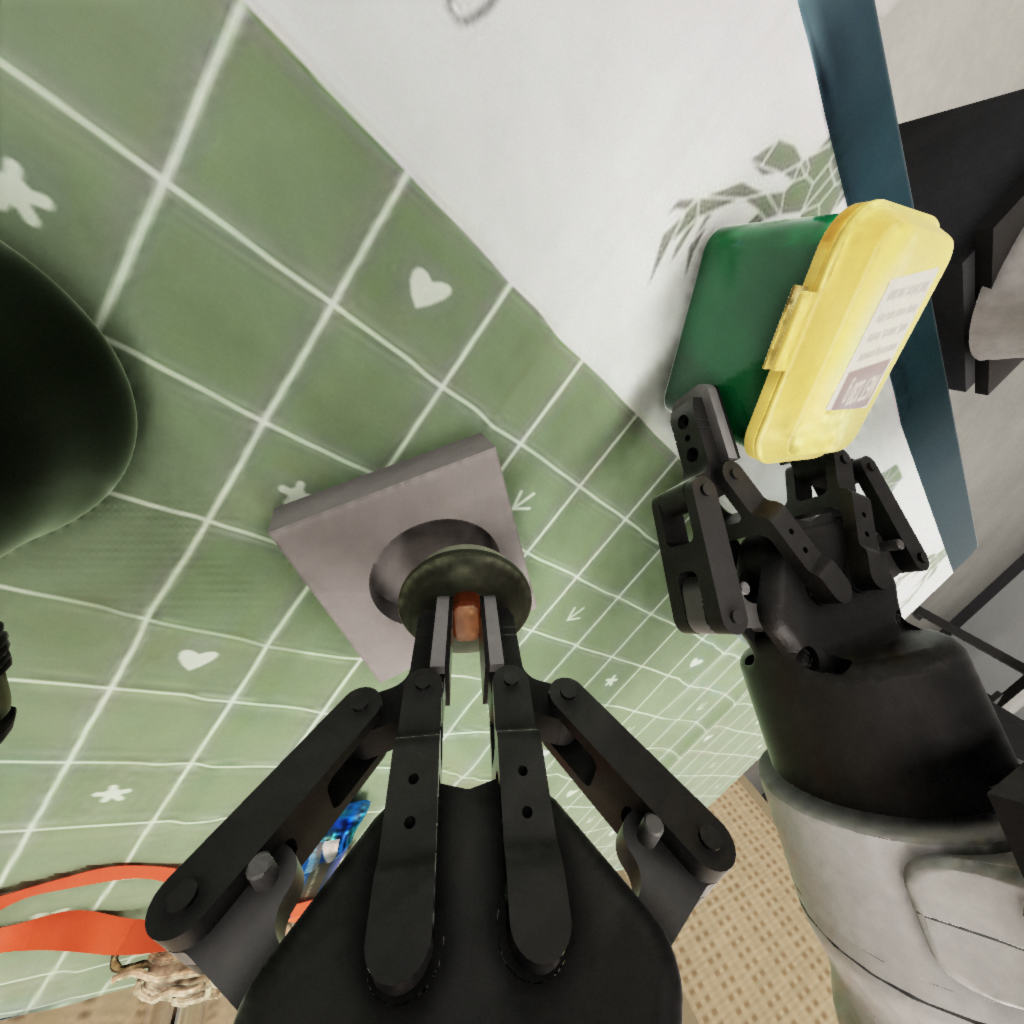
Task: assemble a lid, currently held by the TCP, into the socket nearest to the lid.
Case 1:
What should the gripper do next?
Swing the lid's back end 15° right and 5° to the far side, pivoting on its leading end. Shift the lid 9.8 mm left and 5.9 mm to the near side. Then push it straight in.

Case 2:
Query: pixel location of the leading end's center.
(466, 586)

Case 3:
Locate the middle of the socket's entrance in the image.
(439, 576)

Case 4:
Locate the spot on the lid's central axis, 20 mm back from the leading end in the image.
(466, 617)

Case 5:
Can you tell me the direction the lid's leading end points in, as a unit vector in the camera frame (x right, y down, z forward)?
[-0.11, -0.49, 0.87]

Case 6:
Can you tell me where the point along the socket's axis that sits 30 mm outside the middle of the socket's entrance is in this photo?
(455, 620)

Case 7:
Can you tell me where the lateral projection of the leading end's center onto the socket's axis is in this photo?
(442, 586)

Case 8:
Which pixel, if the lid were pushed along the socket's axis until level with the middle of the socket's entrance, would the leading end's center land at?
(461, 576)
